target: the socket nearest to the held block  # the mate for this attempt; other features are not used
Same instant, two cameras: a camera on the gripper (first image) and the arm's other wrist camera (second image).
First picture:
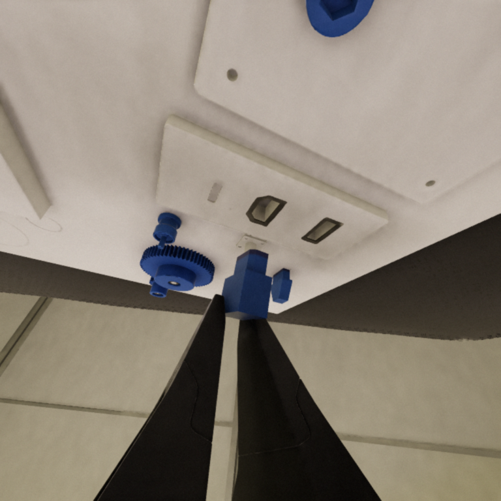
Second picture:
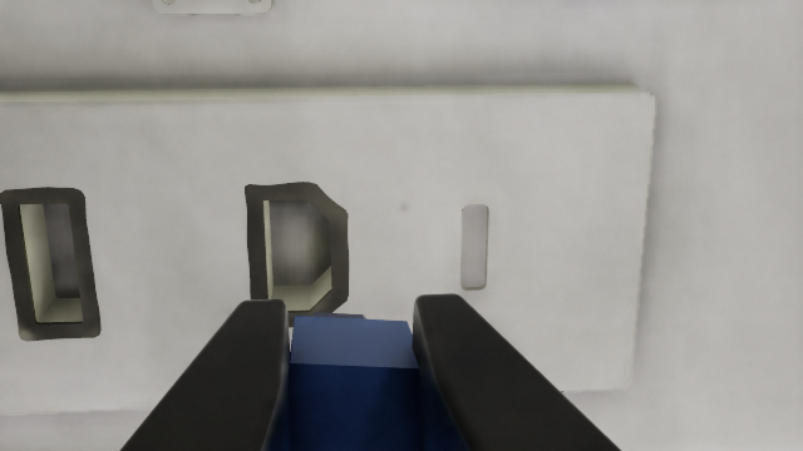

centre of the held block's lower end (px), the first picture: [251, 256]
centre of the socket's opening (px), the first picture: [264, 211]
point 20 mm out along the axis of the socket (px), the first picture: [261, 242]
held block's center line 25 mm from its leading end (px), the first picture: [240, 313]
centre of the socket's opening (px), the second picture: [298, 257]
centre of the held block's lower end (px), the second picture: [342, 380]
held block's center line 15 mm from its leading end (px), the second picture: [346, 430]
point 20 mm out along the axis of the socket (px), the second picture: [292, 309]
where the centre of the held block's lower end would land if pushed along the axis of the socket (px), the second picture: [339, 282]
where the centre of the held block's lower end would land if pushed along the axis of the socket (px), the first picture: [256, 202]
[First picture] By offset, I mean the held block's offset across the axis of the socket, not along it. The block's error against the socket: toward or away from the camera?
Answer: Toward
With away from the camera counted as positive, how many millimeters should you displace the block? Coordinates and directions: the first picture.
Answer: 6 mm
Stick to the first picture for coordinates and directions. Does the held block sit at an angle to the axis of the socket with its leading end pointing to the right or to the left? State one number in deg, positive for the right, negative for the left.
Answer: 4
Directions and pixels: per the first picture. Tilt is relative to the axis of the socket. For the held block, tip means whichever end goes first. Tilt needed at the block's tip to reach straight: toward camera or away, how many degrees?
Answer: Away, 8°
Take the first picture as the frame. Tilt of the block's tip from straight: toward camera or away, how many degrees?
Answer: Toward, 8°
